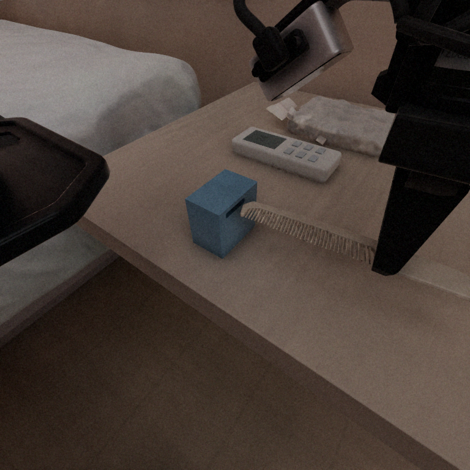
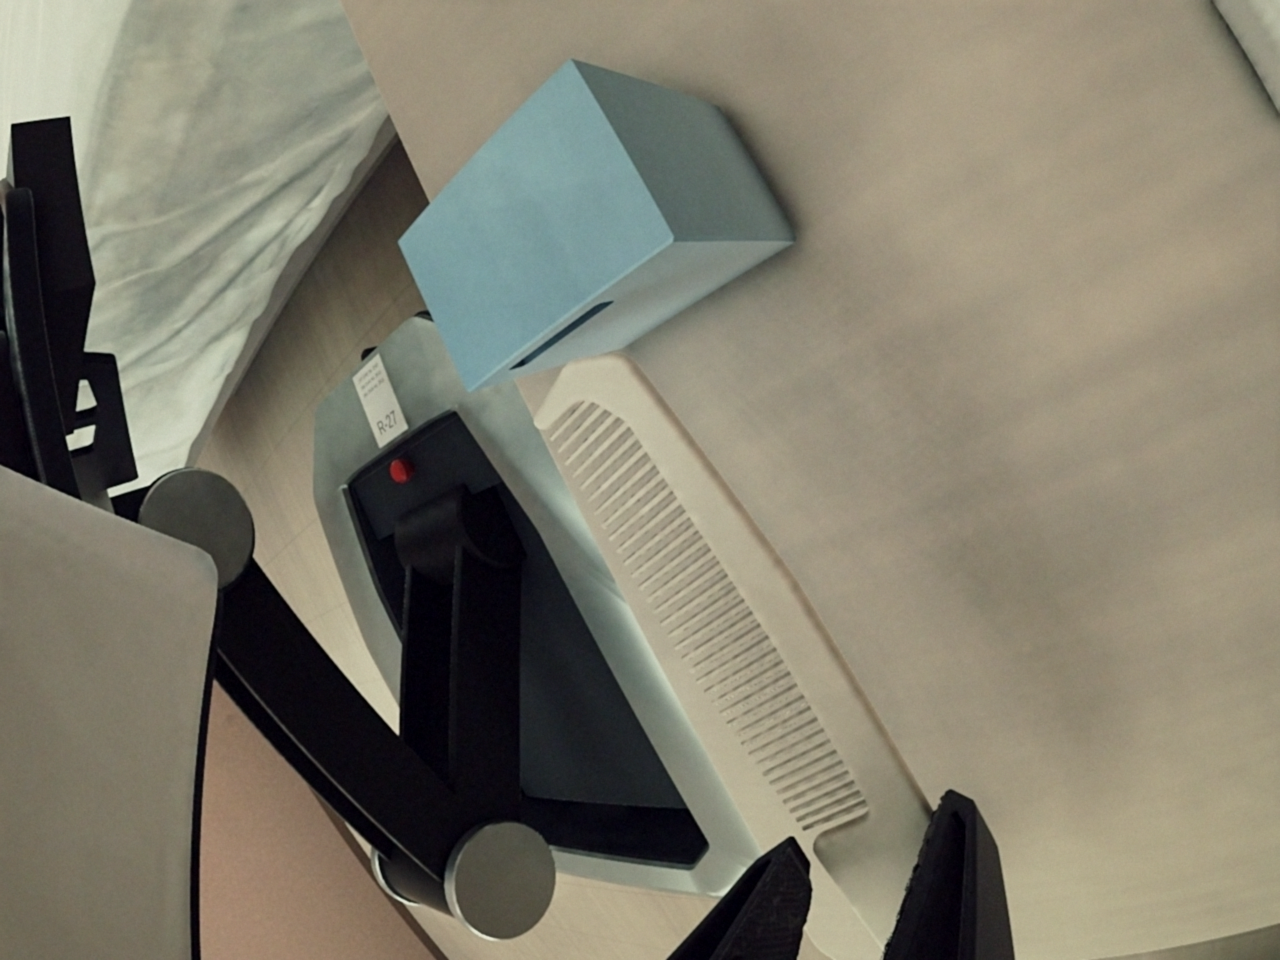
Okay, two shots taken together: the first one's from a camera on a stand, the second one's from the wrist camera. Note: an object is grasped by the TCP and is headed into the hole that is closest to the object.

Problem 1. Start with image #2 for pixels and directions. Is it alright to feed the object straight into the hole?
Not yet. Swing the object's tail end 5° to the left and 3° away from the viewer, pivoting on its leading end. Twist it 9° anticlockwise, as seen from its tail end. Move the object 3.7 mm away from the viewer. Then guide it straight in.
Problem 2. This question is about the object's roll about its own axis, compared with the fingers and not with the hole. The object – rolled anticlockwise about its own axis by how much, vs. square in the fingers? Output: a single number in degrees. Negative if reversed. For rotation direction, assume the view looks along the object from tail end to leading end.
+1
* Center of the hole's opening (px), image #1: (235, 207)
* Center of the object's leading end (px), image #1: (242, 206)
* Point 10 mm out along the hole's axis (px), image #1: (245, 212)
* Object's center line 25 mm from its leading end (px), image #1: (271, 216)
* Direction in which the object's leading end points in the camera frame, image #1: [-0.87, -0.36, 0.35]
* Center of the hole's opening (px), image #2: (558, 336)
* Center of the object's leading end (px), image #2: (569, 363)
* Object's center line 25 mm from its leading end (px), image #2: (645, 487)
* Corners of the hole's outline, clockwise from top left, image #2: (506, 371), (598, 303), (617, 299), (525, 365)
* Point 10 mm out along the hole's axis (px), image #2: (583, 386)
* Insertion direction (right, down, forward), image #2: [-0.45, -0.89, -0.04]
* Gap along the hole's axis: 5.8 mm
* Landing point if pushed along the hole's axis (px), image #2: (554, 334)
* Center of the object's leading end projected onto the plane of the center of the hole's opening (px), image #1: (236, 203)
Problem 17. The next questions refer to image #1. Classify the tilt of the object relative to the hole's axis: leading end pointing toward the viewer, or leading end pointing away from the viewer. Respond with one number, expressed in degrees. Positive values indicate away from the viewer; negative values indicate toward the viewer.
-5
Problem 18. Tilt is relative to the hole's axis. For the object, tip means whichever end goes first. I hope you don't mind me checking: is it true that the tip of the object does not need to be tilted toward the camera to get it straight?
Yes
